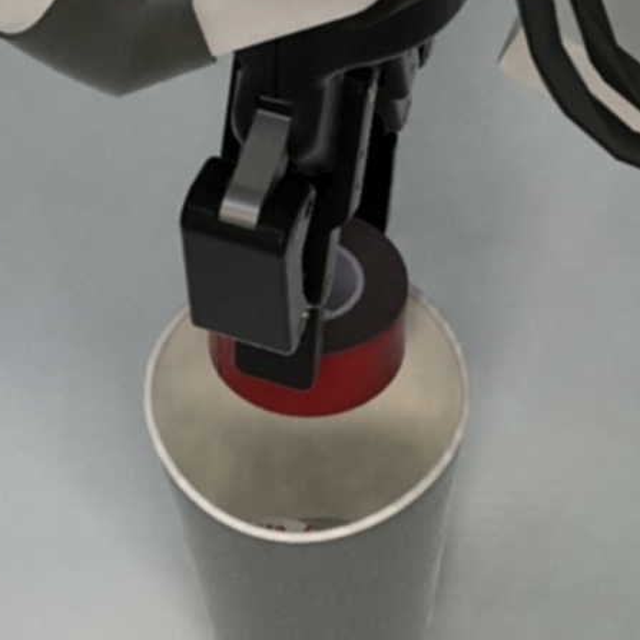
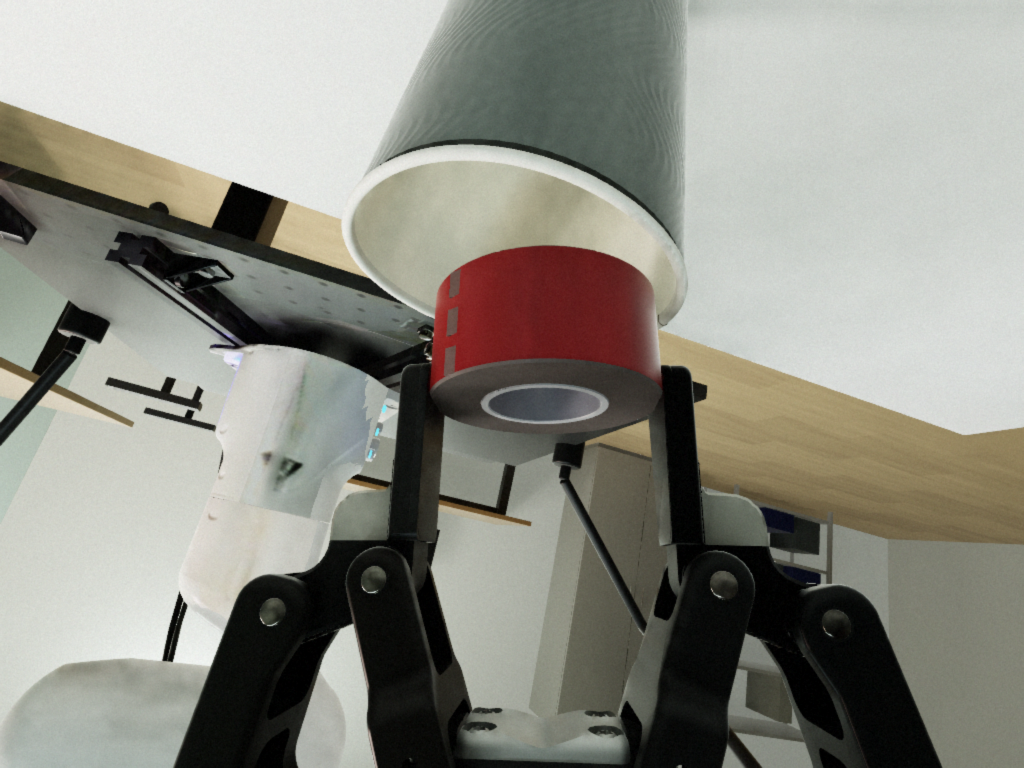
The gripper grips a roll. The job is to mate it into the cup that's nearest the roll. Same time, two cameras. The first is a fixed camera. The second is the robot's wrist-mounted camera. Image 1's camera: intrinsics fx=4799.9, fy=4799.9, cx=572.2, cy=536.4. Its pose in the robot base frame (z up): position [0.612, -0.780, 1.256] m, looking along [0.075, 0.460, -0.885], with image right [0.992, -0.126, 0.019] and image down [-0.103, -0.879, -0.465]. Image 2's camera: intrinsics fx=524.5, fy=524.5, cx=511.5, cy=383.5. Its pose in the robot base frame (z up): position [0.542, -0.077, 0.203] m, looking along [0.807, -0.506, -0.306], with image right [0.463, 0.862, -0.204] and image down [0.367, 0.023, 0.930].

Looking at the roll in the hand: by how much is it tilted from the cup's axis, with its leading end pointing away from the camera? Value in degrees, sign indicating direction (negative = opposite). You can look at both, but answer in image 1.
-10

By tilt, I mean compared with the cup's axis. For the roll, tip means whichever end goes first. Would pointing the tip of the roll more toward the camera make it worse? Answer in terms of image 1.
Yes

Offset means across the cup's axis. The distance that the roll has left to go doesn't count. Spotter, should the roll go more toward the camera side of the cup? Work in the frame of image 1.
Yes

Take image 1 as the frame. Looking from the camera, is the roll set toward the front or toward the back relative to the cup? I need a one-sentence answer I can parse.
It is set toward the back.

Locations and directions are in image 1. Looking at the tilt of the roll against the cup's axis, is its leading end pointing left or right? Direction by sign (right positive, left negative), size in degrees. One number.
-3

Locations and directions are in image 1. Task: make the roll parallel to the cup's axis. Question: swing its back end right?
no
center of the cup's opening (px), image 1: (307, 394)
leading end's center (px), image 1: (306, 343)
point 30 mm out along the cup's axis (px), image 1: (303, 338)
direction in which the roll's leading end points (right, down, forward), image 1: [-0.06, 0.62, 0.78]
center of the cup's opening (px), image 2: (510, 277)
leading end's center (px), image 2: (543, 307)
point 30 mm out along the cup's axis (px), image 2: (485, 384)
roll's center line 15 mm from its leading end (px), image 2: (543, 363)
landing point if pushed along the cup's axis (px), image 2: (549, 276)
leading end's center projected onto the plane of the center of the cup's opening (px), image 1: (307, 359)

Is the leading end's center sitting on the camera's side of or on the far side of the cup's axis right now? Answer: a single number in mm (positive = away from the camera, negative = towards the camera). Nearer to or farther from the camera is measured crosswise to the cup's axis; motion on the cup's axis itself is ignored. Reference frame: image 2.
-5

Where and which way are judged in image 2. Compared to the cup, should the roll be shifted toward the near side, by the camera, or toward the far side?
Toward the far side, 5 mm.
